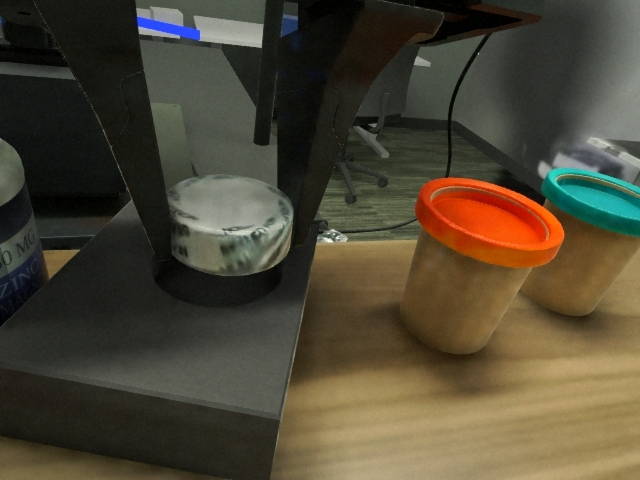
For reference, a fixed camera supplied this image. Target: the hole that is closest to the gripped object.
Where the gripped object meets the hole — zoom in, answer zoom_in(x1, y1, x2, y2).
zoom_in(70, 110, 330, 370)
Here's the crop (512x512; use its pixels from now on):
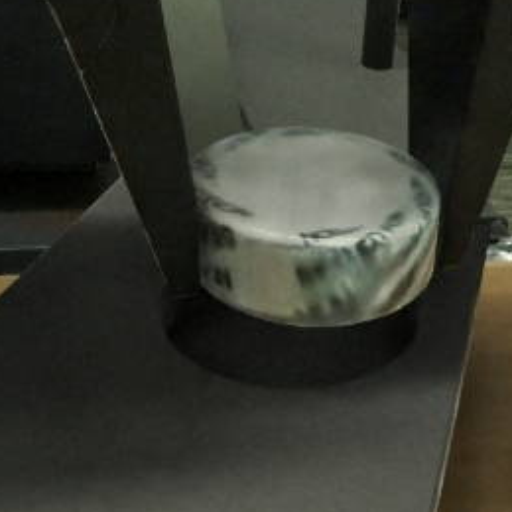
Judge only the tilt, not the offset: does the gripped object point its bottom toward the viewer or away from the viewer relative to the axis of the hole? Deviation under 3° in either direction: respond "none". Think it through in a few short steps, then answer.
If it were straight, the gripped object would be seen about 55° from end-on
It's seen about 57° from end-on
Its upper end leans 57 - 55 = 2° away from the viewer, so its bottom points toward the viewer
Answer: none
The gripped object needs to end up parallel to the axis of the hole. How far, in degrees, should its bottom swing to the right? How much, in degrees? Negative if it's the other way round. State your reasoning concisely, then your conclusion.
Bottom at (313, 263)
10 mm back along its center line: (317, 211)
If it were straight, that would be at (316, 212)
The difference has a component of 0.9 px to the right
At about 6.41 px/mm, that's 0.9 / 6.41 = 0.1 mm
Its upper end leans asin(0.1 / 10) = 1° that way, so its bottom points to the left
Answer: 1
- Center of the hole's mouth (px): (295, 300)
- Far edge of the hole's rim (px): (299, 231)
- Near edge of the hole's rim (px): (290, 388)
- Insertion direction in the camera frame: [-0.15, 0.82, 0.54]
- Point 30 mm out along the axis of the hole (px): (300, 141)
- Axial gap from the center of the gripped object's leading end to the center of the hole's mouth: 7.6 mm
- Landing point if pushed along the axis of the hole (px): (312, 300)
